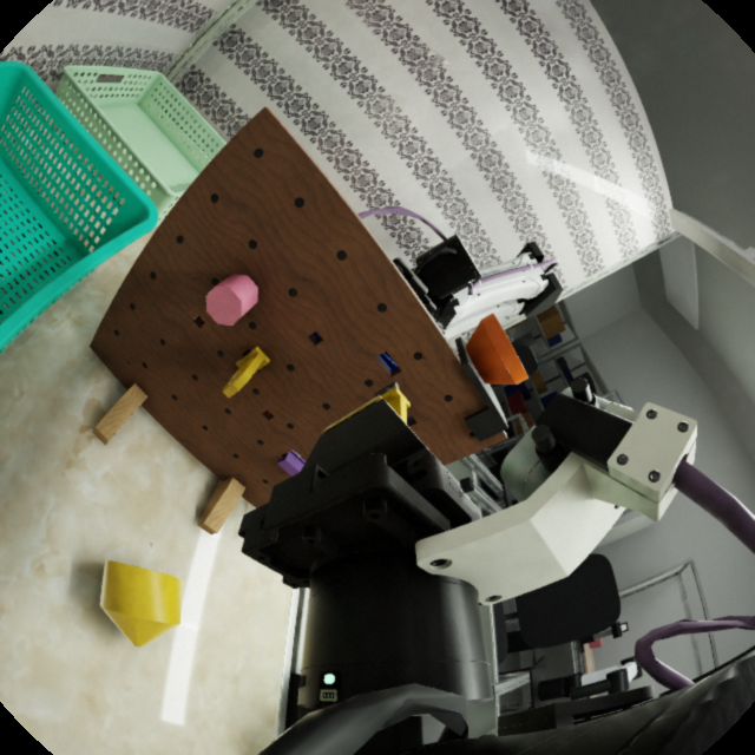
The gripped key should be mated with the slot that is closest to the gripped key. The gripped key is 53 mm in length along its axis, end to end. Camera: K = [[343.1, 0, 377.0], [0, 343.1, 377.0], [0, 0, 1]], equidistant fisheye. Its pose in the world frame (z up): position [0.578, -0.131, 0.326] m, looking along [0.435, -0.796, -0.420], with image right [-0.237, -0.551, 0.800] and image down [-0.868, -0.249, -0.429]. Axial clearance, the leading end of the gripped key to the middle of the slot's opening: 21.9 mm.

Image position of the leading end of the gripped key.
(386, 389)
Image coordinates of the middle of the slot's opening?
(388, 364)
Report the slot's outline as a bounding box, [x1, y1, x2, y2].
[375, 351, 401, 377]
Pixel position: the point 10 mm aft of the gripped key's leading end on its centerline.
(386, 399)
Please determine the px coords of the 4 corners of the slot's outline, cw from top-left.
(375, 357), (386, 351), (401, 371), (390, 377)
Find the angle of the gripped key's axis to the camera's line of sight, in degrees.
36 degrees
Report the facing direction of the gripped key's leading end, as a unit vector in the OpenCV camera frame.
[0.04, -0.55, 0.83]
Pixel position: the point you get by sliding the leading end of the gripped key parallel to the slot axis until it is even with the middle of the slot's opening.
(389, 370)
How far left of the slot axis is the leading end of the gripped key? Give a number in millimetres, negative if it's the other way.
-1
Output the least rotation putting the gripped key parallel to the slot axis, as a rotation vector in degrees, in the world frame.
[-2, -3, -3]
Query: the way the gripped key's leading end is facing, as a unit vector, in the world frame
[0.83, -0.55, -0.08]
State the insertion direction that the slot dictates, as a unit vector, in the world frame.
[0.81, -0.58, -0.02]
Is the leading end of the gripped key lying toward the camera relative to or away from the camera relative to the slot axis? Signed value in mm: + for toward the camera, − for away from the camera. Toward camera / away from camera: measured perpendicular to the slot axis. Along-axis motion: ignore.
-4
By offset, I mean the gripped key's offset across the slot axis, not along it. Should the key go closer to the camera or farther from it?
Closer
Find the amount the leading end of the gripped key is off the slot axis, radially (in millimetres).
5 mm
